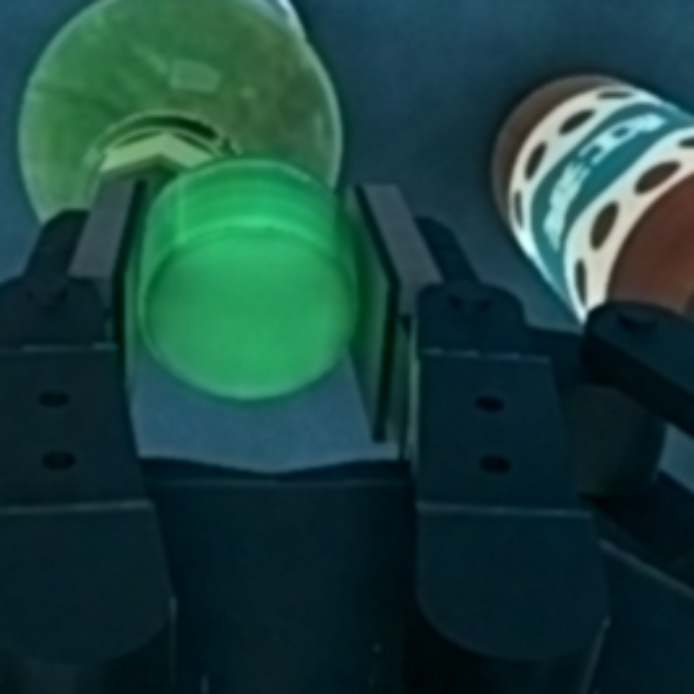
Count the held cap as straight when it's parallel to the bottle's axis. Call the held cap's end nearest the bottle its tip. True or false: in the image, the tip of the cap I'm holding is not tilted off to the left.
False
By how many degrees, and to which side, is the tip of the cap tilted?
2° to the left
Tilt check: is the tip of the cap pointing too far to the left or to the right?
left
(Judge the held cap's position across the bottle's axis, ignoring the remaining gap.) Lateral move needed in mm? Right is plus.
-13.9 mm
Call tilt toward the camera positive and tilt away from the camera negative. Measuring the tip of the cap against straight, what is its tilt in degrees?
+13°
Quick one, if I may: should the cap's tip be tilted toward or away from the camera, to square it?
Away
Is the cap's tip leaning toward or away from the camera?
It's leaning toward the camera.
